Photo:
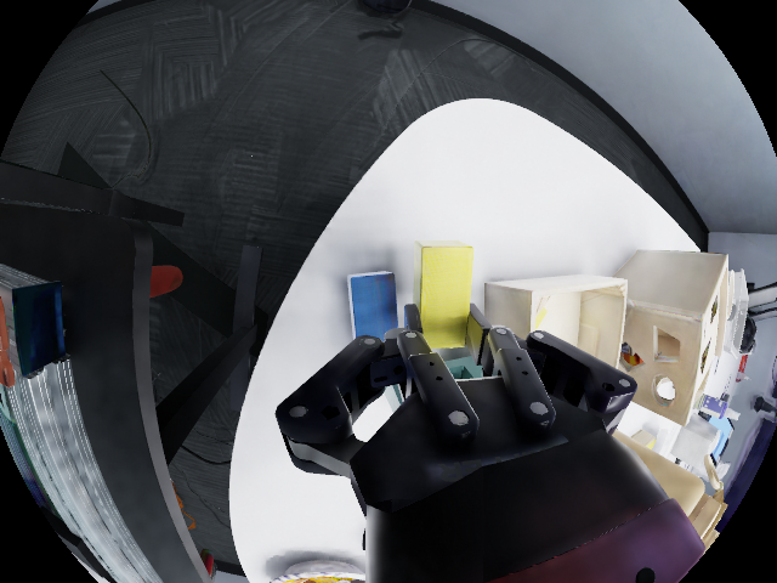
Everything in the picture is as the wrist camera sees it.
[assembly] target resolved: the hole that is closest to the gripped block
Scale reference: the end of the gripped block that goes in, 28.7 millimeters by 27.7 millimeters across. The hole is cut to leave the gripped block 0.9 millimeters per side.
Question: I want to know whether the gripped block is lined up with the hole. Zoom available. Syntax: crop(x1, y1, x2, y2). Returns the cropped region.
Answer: crop(300, 200, 540, 440)
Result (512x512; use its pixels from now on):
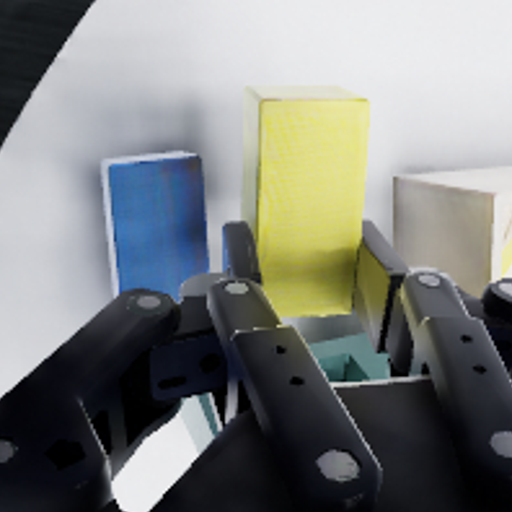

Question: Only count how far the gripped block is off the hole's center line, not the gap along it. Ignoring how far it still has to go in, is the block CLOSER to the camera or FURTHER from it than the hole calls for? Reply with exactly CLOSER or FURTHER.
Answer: FURTHER

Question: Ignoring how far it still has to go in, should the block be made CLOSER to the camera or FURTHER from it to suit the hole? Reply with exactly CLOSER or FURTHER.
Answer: CLOSER

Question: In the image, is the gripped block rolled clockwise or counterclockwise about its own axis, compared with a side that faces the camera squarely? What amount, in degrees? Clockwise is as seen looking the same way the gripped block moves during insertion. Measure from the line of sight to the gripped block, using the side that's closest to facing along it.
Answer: 14° counterclockwise

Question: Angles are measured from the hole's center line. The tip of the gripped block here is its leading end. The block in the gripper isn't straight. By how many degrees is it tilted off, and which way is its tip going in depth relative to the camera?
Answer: 4°, tip toward the camera

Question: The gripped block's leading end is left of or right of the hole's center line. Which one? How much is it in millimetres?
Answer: 13 mm left

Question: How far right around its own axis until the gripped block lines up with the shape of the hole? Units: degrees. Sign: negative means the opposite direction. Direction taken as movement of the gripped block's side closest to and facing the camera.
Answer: 10

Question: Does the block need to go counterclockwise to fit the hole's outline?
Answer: Yes
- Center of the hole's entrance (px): x=326, y=387
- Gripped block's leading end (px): x=293, y=295
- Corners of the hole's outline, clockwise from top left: x=265, y=369, x=348, y=352, x=390, y=404, x=298, y=427
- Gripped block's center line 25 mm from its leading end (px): x=297, y=214
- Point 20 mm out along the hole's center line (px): x=332, y=334
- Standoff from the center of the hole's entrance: 31 mm
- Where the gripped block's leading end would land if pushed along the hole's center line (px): x=287, y=378
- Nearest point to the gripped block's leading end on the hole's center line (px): x=336, y=304
